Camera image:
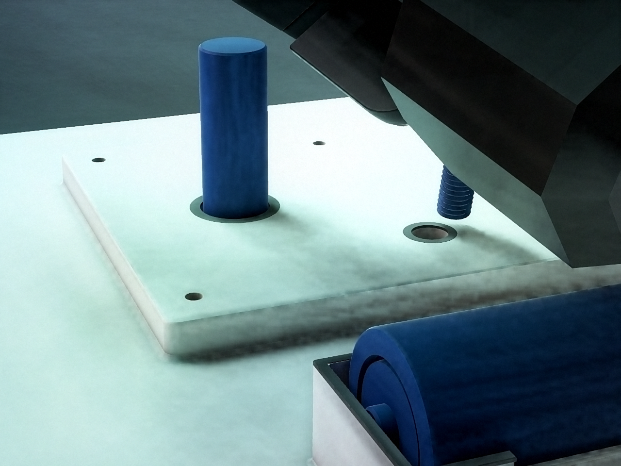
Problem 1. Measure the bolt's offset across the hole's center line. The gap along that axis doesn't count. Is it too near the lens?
No
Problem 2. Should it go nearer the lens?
Yes
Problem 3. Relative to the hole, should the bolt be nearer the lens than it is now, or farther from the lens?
Nearer
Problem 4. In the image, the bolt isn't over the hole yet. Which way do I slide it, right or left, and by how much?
Left, 5.2 mm
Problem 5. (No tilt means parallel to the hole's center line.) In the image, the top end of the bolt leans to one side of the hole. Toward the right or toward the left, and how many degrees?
Toward the right, 5.6°
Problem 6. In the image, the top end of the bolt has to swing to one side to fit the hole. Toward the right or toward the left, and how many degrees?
Toward the left, 5.6°
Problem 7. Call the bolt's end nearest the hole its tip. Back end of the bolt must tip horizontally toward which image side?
Left
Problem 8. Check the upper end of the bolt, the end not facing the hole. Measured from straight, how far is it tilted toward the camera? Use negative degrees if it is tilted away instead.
9.7°
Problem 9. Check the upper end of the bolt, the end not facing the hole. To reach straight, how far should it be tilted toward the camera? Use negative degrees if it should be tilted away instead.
-9.7°
